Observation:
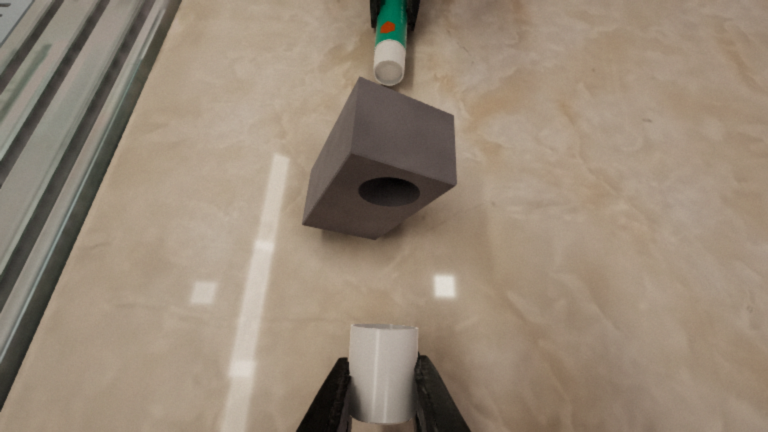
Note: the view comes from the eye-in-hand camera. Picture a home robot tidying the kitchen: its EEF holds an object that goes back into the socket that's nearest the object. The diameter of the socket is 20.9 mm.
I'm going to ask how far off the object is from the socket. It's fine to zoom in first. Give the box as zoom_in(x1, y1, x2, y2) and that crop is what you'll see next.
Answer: zoom_in(170, 72, 530, 432)
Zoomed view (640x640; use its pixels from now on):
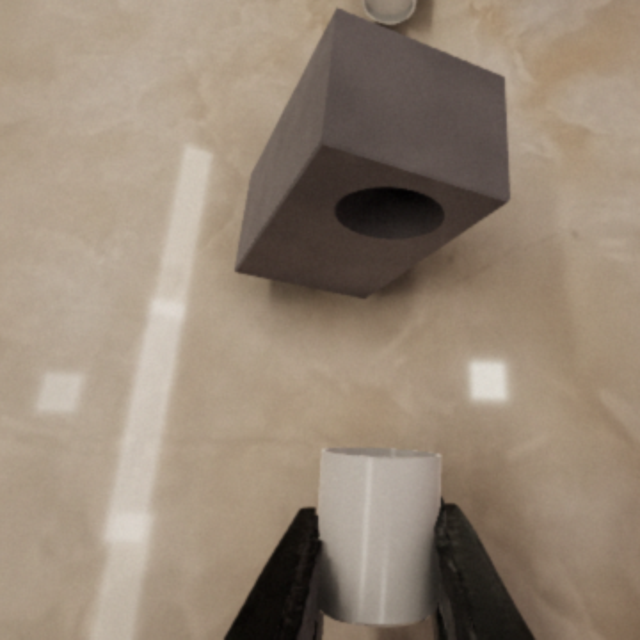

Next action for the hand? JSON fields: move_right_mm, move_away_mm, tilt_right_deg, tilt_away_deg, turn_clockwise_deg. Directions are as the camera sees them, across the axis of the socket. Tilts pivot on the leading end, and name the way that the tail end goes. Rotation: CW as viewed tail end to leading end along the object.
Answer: {"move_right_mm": -0.8, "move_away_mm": -1.5, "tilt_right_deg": -1, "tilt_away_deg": -8, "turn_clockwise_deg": 0}

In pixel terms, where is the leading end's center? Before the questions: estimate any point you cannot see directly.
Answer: [381, 452]

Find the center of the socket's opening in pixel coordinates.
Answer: [389, 215]

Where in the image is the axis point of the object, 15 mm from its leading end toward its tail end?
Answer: [377, 554]

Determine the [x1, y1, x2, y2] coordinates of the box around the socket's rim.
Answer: [334, 187, 444, 239]

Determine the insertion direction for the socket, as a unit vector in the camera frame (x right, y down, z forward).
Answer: [0.05, -0.91, 0.40]

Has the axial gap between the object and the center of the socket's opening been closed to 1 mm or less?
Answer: No

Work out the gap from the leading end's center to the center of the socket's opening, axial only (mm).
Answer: 43

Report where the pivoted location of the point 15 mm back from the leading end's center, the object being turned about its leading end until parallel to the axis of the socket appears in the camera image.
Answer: [376, 556]

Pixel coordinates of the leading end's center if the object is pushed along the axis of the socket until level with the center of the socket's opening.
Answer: [393, 219]
